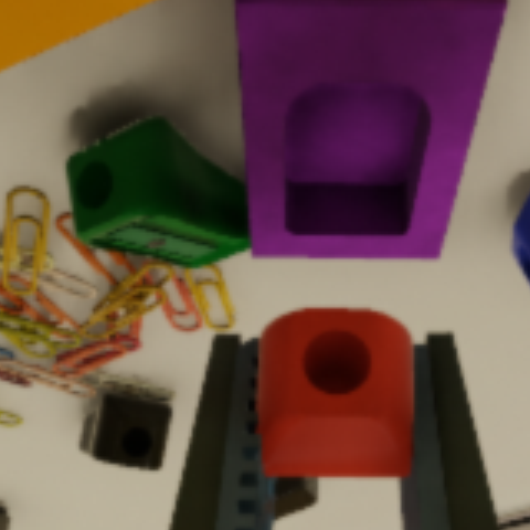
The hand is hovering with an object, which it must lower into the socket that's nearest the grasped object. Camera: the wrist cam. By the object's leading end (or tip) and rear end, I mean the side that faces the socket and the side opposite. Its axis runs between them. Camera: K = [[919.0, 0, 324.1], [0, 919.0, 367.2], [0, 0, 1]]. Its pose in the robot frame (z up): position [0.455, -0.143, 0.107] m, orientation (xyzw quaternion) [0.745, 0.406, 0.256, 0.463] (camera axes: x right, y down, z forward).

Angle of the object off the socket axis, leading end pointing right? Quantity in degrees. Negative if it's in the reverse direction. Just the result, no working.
1.4

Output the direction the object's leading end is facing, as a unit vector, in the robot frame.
[-0.09, 0.08, -0.99]

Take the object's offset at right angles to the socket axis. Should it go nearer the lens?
No

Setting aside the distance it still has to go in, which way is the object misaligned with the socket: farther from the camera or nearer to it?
Nearer

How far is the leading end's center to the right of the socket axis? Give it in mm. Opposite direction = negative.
-3.1

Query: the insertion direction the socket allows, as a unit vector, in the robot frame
[0.00, 0.00, -1.00]

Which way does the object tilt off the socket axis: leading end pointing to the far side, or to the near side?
Near side

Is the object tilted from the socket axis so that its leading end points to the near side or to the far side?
Near side
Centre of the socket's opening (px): [353, 168]
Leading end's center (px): [334, 357]
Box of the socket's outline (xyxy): [283, 83, 430, 236]
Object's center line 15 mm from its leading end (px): [333, 465]
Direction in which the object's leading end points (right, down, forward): [0.02, -0.95, 0.33]
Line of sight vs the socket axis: 51.7°
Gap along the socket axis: 33.4 mm
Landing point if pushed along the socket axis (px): [332, 161]
